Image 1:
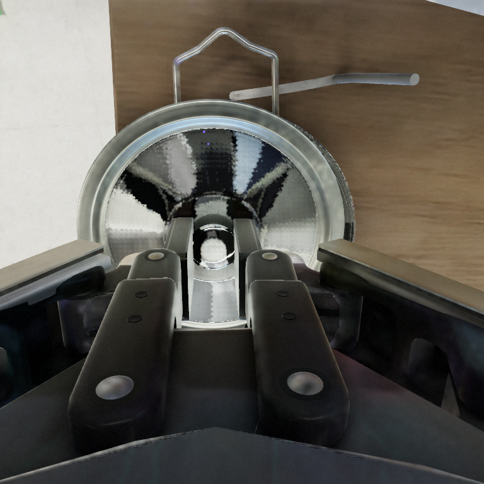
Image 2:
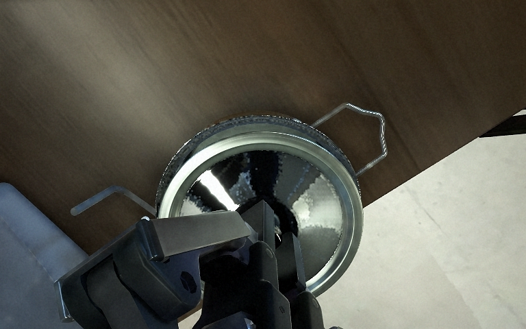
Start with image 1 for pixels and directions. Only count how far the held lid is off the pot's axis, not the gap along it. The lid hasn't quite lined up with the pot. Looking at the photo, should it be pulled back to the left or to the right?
It should be pulled back to the right.

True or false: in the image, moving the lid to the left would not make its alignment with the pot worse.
False

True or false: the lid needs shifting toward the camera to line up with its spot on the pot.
False

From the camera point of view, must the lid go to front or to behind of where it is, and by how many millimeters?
To behind, 3 mm
